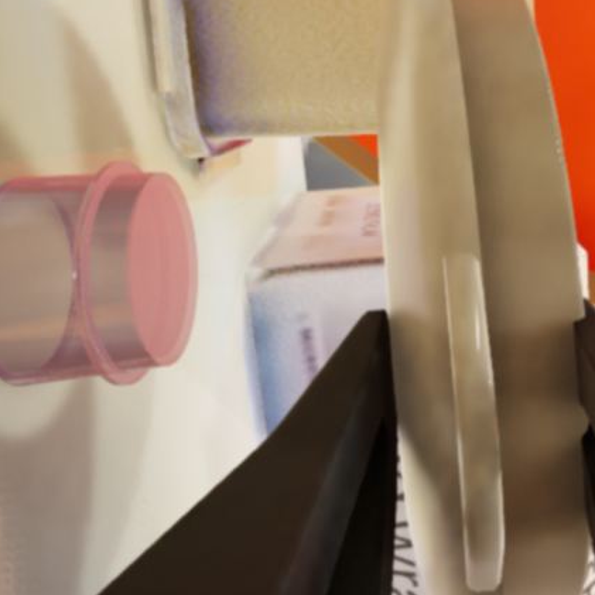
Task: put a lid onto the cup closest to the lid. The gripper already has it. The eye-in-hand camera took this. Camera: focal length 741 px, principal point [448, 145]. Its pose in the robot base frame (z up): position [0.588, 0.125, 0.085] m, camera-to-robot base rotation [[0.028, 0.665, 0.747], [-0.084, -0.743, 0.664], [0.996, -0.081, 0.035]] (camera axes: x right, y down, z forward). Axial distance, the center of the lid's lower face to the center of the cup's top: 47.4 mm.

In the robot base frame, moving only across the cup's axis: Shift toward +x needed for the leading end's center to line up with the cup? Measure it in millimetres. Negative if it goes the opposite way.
-3.5

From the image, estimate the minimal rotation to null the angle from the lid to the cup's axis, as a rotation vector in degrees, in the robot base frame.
[0, -1, 0]

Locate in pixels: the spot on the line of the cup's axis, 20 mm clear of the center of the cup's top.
[264, 258]

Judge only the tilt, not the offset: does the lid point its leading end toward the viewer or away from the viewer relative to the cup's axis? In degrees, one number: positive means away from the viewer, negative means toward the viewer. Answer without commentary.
-1

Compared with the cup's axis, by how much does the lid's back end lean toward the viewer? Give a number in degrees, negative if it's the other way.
-1

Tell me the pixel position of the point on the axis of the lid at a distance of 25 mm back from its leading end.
[514, 269]

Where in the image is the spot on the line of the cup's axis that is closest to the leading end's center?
[394, 247]

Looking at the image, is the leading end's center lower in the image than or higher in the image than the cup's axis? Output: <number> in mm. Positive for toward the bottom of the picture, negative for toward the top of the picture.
+6.7

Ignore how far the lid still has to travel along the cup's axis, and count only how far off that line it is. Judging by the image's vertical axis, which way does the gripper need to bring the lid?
Up

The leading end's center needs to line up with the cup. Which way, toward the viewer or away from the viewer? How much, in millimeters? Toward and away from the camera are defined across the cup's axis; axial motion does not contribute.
away, 0.1 mm

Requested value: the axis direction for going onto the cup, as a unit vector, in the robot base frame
[0.00, 0.00, -1.00]

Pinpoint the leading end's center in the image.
[396, 279]

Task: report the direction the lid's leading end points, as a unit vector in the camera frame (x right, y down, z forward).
[-1.00, 0.08, -0.05]

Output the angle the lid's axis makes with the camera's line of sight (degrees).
88°

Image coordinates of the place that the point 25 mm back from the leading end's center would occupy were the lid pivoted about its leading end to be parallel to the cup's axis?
[514, 269]

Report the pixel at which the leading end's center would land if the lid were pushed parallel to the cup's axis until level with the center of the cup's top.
[169, 299]

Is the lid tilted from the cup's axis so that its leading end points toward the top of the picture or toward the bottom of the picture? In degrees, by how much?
0°
